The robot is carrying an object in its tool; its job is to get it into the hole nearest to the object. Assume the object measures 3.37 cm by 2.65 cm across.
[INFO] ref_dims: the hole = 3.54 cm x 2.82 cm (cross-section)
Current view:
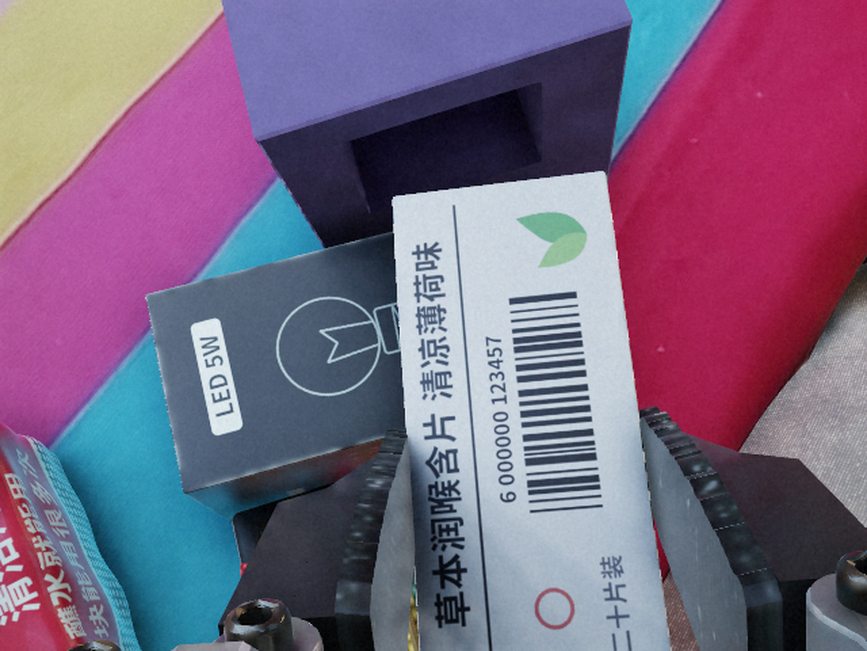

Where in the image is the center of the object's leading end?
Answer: (501, 214)
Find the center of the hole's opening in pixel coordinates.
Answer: (448, 153)
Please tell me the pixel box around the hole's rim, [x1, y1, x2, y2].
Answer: [337, 80, 542, 215]
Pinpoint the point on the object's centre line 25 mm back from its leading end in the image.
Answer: (515, 357)
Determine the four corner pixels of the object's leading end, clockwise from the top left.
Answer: (391, 193), (605, 168), (596, 233), (415, 253)
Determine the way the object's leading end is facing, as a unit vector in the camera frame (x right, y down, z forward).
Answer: [-0.07, -0.95, 0.29]
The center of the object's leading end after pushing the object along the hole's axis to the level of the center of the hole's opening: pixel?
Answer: (473, 132)
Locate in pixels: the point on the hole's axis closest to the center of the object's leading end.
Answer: (474, 234)
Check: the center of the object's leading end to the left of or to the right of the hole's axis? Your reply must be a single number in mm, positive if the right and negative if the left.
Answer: 5
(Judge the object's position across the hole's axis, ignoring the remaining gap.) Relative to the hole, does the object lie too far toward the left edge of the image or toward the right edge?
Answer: It lies too far toward the right edge.
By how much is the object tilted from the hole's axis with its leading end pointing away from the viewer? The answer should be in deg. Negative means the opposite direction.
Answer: 0
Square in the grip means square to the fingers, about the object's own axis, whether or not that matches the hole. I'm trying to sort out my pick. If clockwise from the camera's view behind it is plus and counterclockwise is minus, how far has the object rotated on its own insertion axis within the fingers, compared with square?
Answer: -2°
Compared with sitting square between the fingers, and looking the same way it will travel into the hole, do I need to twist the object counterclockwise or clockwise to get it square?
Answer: clockwise
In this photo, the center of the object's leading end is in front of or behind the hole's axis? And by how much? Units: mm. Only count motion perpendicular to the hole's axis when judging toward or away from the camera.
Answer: In front, 4 mm
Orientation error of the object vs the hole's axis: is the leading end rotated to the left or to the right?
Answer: Right
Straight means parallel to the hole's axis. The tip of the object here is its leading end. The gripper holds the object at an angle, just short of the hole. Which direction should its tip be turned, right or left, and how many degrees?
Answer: Left, 12 degrees
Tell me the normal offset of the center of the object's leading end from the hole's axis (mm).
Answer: 7 mm
